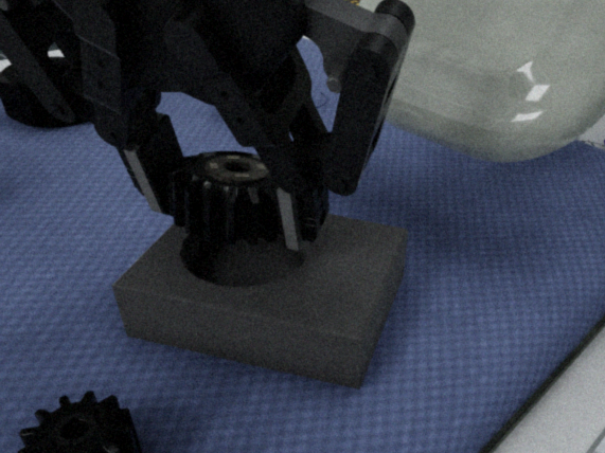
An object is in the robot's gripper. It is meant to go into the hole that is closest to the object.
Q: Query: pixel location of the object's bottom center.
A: [236, 217]
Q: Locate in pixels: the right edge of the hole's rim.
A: [308, 242]
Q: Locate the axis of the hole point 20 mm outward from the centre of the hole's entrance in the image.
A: [241, 207]
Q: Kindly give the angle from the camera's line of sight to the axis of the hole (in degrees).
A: 55°
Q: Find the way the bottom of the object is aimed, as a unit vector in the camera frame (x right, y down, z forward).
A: [-0.18, 0.83, 0.54]
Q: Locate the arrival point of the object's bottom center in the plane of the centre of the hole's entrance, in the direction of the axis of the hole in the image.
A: [238, 237]
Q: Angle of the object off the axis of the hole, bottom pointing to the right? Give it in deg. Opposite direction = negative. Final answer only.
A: -7
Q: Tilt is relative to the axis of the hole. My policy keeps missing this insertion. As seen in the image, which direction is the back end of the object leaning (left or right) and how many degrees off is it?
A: Right, 7 degrees
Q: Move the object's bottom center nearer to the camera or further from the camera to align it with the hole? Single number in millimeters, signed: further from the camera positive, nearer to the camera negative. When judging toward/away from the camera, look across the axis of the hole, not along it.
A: -7.9
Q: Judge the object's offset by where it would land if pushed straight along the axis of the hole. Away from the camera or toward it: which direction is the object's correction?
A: Toward the camera.
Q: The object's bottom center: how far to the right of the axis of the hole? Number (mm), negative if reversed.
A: -2.5
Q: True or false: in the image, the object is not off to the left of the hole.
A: False
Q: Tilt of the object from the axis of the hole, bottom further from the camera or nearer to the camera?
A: Nearer
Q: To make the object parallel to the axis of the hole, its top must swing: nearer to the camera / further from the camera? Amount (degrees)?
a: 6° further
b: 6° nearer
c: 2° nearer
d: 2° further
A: b
